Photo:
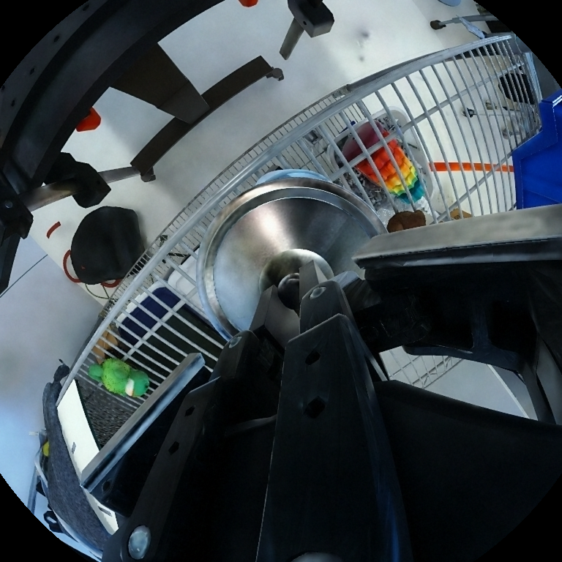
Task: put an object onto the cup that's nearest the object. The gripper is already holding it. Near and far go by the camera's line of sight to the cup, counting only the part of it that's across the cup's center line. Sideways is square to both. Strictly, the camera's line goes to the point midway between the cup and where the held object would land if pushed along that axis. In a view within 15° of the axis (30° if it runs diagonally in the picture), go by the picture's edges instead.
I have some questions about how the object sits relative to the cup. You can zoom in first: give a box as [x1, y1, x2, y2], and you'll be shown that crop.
[140, 110, 460, 430]
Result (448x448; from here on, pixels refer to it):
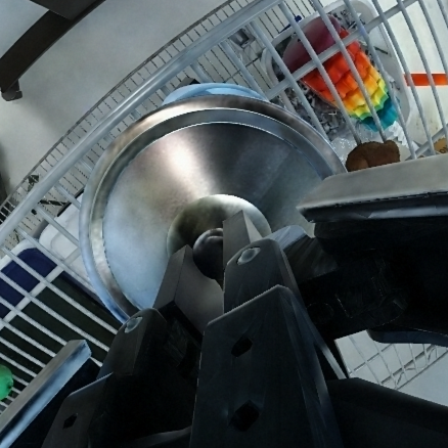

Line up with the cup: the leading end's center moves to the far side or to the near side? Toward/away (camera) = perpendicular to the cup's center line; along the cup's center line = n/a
near side

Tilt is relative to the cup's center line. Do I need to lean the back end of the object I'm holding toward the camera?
No.

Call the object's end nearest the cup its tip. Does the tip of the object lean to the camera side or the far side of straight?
It leans to the far side, by 15°.

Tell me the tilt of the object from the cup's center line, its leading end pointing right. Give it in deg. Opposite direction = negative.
5

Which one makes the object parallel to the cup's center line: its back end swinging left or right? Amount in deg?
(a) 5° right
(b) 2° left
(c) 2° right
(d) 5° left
a

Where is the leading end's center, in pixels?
(219, 242)

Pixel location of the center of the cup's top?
(221, 154)

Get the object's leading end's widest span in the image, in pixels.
240 px

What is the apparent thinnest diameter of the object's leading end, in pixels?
223 px

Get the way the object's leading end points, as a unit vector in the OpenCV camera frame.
[0.04, -0.35, 0.93]

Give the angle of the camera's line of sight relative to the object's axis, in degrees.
21°

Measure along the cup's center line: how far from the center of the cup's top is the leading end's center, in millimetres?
13.3 mm

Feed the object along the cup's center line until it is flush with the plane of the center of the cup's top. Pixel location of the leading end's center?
(211, 223)
